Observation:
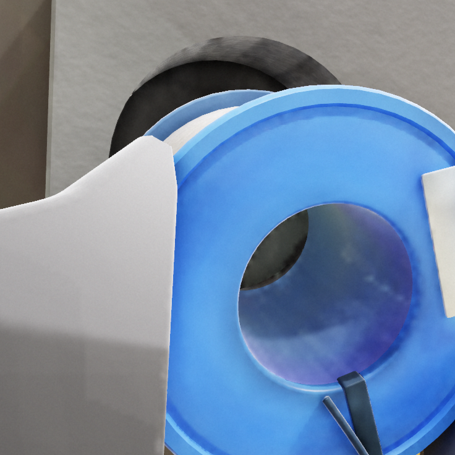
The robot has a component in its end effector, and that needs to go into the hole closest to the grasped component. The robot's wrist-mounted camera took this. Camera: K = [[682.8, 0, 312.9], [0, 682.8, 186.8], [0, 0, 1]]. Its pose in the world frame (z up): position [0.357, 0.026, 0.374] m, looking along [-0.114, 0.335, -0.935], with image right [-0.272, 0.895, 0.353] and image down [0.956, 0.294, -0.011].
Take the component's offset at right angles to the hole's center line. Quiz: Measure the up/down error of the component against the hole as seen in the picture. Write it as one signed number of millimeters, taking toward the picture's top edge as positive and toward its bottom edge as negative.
-9.9 mm
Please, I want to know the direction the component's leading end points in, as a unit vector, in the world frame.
[-0.15, -0.03, -0.99]
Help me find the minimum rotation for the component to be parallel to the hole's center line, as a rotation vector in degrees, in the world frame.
[2, -9, 0]
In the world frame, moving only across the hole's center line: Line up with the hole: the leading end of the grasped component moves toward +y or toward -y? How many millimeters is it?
0.8 mm +y
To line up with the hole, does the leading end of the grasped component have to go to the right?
Yes
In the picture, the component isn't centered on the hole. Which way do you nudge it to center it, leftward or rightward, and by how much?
Rightward, 3.9 mm
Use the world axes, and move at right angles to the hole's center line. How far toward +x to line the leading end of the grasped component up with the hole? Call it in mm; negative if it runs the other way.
-10.6
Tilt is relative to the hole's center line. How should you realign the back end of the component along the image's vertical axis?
Tilt it up
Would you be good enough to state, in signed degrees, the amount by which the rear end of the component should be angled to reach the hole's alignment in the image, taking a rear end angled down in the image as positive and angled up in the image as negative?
-9°
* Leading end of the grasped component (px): (247, 227)
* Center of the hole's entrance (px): (250, 172)
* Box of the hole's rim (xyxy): [108, 35, 374, 309]
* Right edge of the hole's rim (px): (374, 173)
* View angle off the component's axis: 18 degrees
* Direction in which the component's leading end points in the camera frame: [-0.33, -0.15, 0.93]
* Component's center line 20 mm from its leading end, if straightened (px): (283, 233)
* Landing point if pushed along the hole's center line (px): (230, 224)
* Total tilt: 9 degrees
